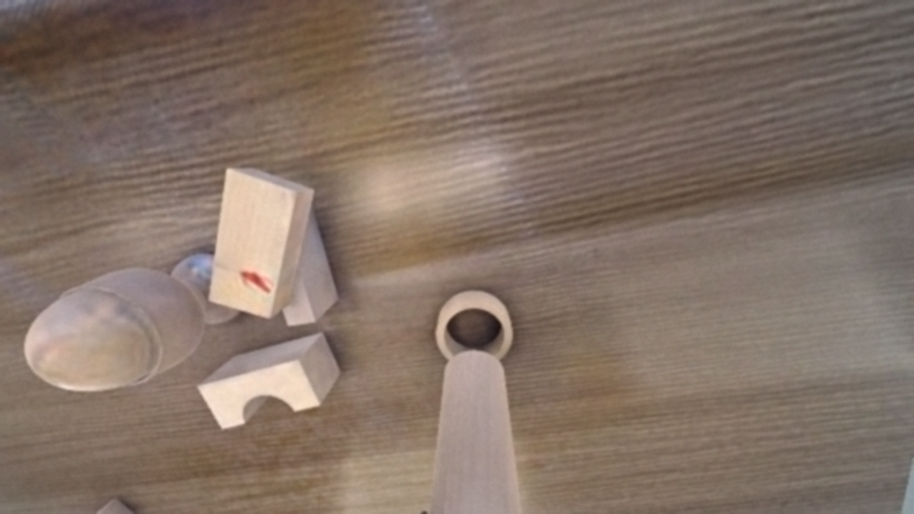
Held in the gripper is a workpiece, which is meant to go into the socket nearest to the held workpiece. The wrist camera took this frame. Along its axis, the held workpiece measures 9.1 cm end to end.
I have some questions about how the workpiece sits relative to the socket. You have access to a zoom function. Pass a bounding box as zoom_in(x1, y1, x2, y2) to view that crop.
zoom_in(320, 200, 620, 500)
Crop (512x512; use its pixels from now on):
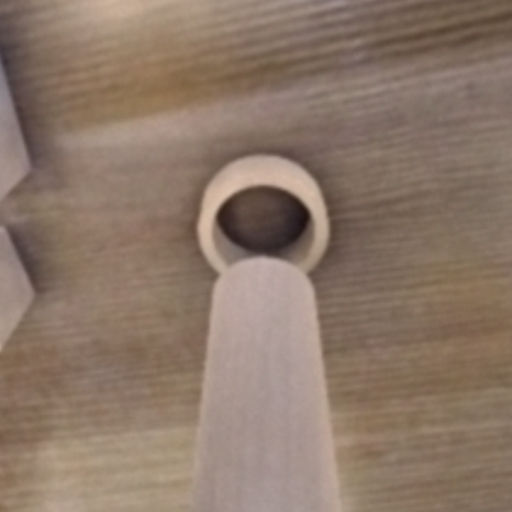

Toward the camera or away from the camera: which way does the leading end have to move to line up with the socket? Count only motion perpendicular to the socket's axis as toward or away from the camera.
Toward

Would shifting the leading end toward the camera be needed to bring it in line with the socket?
Yes

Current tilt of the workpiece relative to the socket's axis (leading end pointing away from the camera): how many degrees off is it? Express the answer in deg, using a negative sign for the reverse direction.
-8

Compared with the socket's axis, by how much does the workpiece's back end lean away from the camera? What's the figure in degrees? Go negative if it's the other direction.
8
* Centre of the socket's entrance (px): [263, 232]
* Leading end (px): [263, 297]
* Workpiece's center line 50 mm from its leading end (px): [264, 464]
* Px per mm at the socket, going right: 3.1
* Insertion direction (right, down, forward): [0.04, -0.27, 0.96]
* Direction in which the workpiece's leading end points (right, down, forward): [0.05, -0.40, 0.92]
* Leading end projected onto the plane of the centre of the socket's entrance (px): [263, 269]
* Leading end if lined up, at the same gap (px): [263, 257]
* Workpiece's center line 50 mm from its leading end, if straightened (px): [266, 442]
